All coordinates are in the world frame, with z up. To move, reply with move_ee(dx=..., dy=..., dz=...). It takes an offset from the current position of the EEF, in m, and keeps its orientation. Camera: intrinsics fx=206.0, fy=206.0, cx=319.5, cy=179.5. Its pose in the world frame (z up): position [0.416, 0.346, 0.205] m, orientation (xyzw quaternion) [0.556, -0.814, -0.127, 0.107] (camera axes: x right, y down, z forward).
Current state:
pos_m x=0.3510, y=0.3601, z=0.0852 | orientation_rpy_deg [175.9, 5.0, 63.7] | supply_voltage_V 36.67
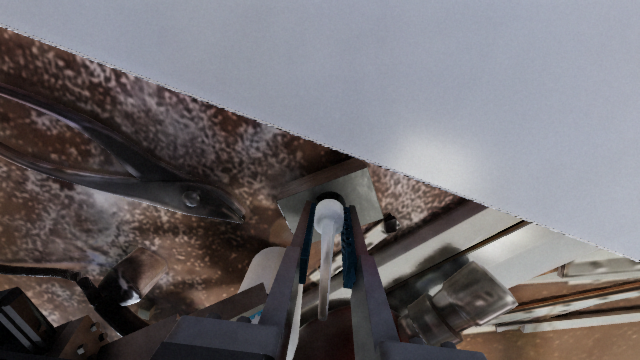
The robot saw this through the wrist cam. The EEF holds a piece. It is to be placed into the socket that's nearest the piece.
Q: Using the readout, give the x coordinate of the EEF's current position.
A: 0.3510
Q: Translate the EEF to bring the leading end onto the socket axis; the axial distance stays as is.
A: move_ee(dx=0.0003, dy=-0.0006, dz=0.0000)
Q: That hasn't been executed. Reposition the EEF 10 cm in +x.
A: move_ee(dx=0.1000, dy=0.0000, dz=0.0000)
